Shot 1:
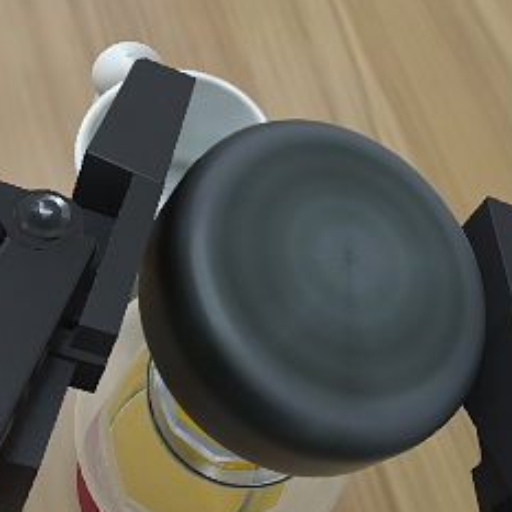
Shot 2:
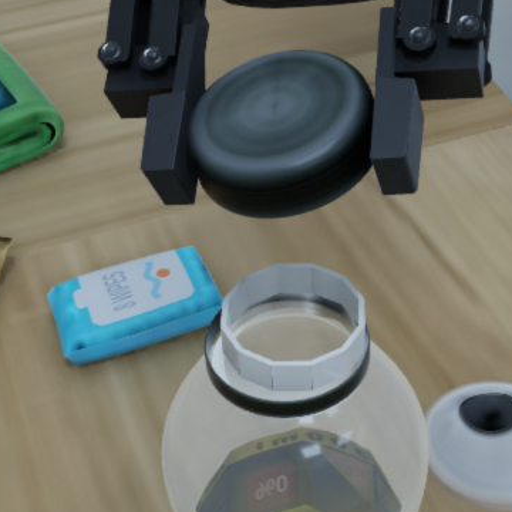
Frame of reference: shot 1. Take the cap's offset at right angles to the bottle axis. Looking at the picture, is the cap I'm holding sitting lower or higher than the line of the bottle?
lower
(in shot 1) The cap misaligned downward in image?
Yes
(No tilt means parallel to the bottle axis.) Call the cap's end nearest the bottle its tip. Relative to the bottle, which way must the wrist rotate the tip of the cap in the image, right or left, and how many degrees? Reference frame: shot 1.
Right, 12.8 degrees
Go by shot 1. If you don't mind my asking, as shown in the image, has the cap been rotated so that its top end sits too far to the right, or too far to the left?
Its top end sits 12.8° too far to the right.
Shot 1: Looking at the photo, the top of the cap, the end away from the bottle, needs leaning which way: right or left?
left
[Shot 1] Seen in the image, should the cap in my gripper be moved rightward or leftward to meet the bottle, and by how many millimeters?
Rightward, 0.9 mm
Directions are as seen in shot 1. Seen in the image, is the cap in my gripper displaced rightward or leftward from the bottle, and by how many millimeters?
Leftward, 0.9 mm
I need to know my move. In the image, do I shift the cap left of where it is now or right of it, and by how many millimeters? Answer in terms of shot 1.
Right of it, 0.9 mm
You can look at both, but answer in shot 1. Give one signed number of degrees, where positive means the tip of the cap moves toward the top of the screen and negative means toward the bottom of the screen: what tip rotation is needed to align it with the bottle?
5.2
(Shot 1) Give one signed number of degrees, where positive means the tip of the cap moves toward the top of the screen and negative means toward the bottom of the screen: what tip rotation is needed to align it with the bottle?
5.2
